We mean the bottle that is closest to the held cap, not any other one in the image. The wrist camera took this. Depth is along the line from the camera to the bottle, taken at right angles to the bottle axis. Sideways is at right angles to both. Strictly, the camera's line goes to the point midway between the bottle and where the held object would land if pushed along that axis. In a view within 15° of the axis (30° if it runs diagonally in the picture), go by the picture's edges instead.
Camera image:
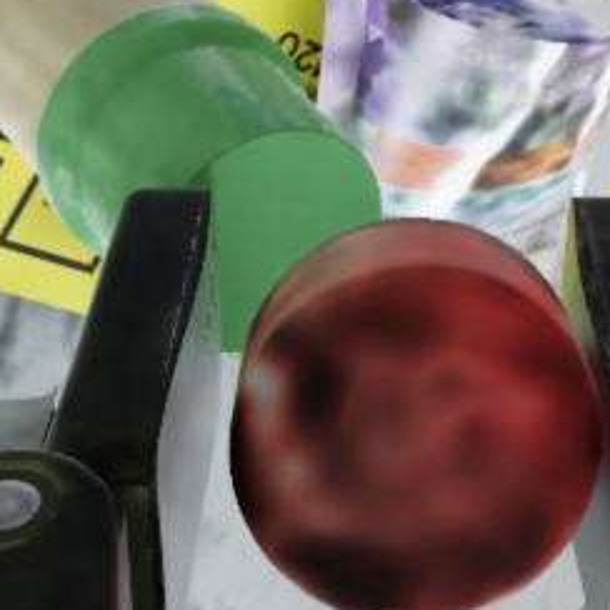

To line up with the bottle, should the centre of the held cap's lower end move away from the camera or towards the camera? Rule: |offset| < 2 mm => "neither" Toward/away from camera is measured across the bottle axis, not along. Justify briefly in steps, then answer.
Leading end at [410, 382], bottle at [271, 244]
Gap along the axis ≈ 25.1 mm
Pushed straight on, it lands at [265, 215]
Its miss has a component of 26.7 px towards the camera
Scale that way ≈ 9.3 px/mm
Offset = 26.7 / 9.3 = 2.9 mm
=> Away
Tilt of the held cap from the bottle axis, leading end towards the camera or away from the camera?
Away
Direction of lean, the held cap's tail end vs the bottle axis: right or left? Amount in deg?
11° left
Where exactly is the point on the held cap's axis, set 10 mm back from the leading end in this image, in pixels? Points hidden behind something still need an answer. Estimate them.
[419, 437]
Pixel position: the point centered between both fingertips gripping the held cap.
[388, 292]
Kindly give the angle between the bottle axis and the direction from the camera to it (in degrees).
40
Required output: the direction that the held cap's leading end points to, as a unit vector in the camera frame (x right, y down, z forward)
[-0.11, -0.12, 0.99]
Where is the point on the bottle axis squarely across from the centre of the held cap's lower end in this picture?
[416, 414]
